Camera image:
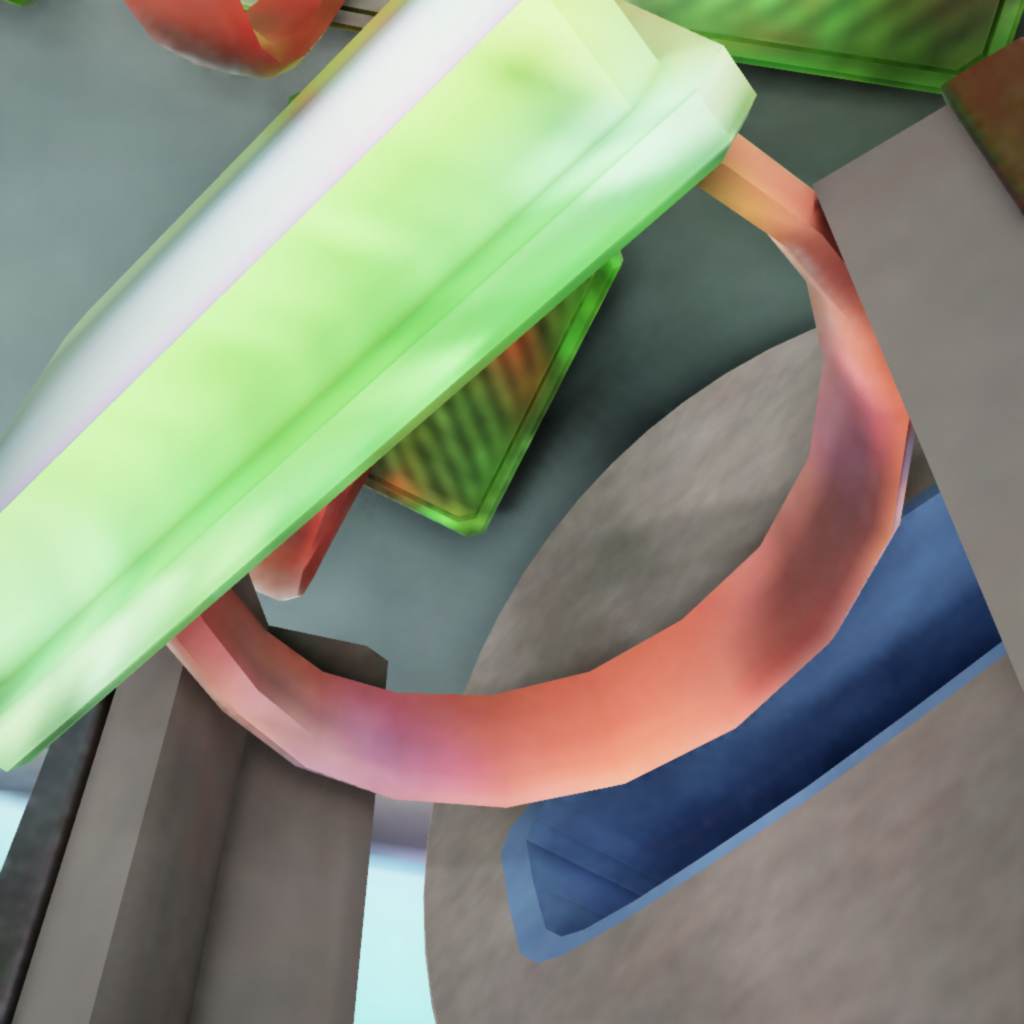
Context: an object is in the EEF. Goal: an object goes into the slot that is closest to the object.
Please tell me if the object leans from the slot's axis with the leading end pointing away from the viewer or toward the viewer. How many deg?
toward, 3°

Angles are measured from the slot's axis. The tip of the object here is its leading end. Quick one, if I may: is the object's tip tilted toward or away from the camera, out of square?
Toward

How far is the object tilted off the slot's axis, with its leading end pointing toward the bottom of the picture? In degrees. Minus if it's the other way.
+6

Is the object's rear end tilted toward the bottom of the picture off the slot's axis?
no

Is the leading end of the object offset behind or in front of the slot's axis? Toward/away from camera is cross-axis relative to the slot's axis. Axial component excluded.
in front

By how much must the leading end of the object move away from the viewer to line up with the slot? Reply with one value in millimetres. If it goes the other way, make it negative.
+0.7

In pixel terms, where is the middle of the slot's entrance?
(768, 708)

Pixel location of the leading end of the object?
(721, 680)

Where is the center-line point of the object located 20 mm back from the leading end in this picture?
(554, 521)

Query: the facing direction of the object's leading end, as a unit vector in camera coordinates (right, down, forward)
[0.65, 0.60, 0.46]

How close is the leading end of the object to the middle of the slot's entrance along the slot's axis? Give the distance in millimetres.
6.7 mm

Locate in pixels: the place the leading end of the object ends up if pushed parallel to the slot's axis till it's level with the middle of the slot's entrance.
(772, 715)
